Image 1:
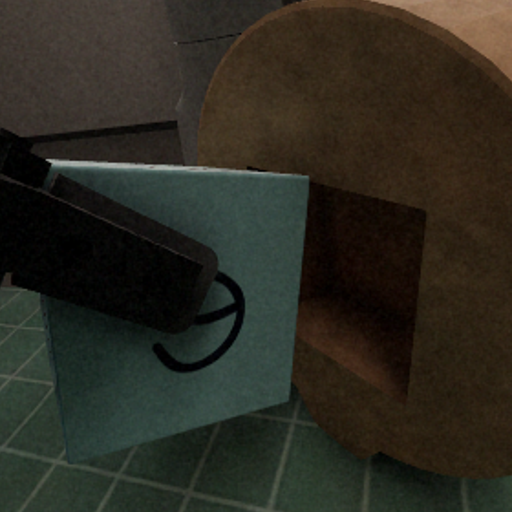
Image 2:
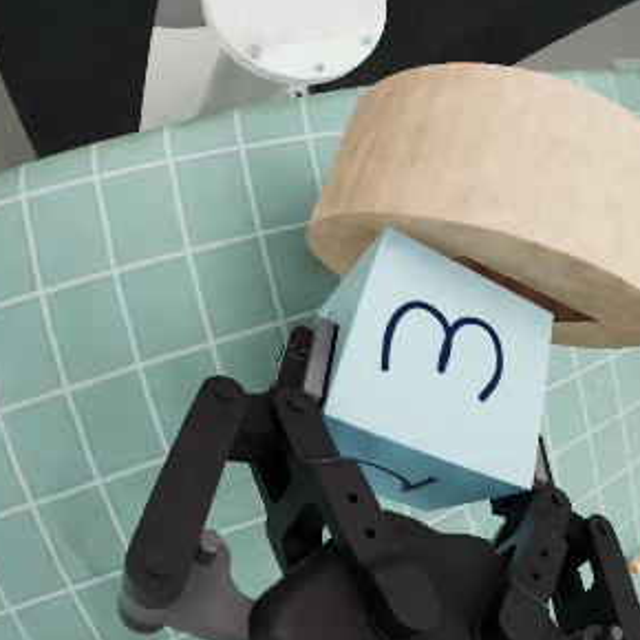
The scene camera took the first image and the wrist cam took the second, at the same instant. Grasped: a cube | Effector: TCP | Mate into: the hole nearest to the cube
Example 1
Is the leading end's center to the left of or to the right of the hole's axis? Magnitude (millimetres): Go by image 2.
Left, 20.1 mm
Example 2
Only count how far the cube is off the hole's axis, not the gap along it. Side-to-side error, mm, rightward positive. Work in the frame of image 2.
-20.1 mm
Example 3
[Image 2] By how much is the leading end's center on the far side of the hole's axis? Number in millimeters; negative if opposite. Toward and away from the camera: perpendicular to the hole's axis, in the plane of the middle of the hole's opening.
-15.3
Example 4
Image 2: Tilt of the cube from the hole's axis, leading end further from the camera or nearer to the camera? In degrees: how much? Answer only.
Further, 21°
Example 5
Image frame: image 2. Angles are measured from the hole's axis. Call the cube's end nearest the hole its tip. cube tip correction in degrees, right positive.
2
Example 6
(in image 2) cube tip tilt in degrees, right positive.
-2
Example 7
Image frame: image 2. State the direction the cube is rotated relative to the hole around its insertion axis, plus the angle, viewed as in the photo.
counterclockwise, 8°
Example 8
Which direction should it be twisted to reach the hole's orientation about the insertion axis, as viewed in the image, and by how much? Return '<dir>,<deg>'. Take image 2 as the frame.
clockwise,8
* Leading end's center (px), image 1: (244, 272)
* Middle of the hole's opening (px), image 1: (324, 283)
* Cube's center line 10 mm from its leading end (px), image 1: (219, 274)
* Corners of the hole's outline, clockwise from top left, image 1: (246, 165), (427, 210), (406, 406), (273, 320)
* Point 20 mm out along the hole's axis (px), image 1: (281, 311)
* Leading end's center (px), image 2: (427, 311)
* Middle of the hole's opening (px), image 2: (483, 296)
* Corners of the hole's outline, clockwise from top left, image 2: (376, 274), (464, 255), (599, 321), (496, 324)
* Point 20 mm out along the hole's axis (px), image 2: (471, 342)
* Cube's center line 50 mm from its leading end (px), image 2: (396, 431)
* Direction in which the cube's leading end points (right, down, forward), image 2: [0.18, -0.82, 0.55]
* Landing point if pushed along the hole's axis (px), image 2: (438, 274)
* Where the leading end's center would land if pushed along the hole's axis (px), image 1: (276, 254)
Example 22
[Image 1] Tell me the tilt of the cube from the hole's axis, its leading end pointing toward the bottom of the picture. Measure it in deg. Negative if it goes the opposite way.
+20
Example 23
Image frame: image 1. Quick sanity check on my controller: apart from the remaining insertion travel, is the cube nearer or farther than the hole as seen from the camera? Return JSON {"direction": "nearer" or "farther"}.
{"direction": "farther"}
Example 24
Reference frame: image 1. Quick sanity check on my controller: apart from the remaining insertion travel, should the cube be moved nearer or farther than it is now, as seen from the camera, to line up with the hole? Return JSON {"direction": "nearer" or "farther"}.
{"direction": "nearer"}
